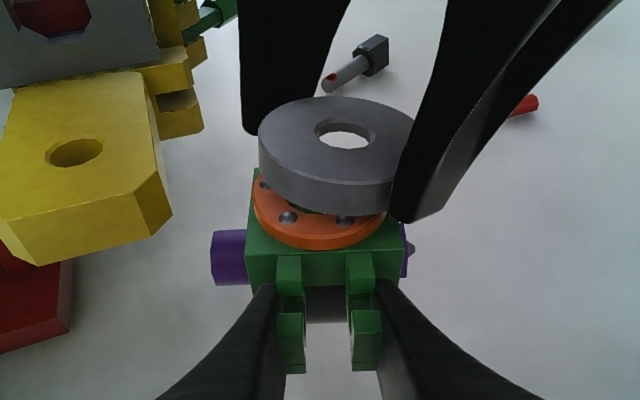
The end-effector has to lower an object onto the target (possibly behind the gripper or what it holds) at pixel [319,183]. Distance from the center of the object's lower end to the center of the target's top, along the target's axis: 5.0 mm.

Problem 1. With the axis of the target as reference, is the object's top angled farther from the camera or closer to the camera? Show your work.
Bottom at (341, 164)
10 mm back along its center line: (344, 133)
If it were straight, that would be at (341, 135)
The difference has a component of 2.1 px farther from the camera
At about 2.15 px/mm, that's 2.1 / 2.15 = 1.0 mm
Its top leans asin(1.0 / 10) = 6° that way, so its bottom points closer to the camera
So: Farther
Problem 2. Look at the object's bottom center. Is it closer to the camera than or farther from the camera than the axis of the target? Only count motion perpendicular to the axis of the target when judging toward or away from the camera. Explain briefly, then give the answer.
Bottom at (341, 164), target at (319, 183)
Gap along the axis ≈ 5.0 mm
Pushed straight on, it lands at (341, 177)
Its miss has a component of 5.6 px farther from the camera
Scale that way ≈ 2.25 px/mm
Offset = 5.6 / 2.25 = 2.5 mm
So: Farther
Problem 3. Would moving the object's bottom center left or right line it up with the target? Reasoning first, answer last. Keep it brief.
Bottom at (341, 164), target at (319, 183)
Gap along the axis ≈ 5.0 mm
Pushed straight on, it lands at (341, 177)
Its miss has a component of 21.4 px right
Scale that way ≈ 3.41 px/mm
Offset = 21.4 / 3.41 = 6.3 mm
So: Left
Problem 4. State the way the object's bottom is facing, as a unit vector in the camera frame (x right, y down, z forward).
[-0.06, 0.79, 0.61]
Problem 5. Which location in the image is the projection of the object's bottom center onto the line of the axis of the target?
(319, 170)
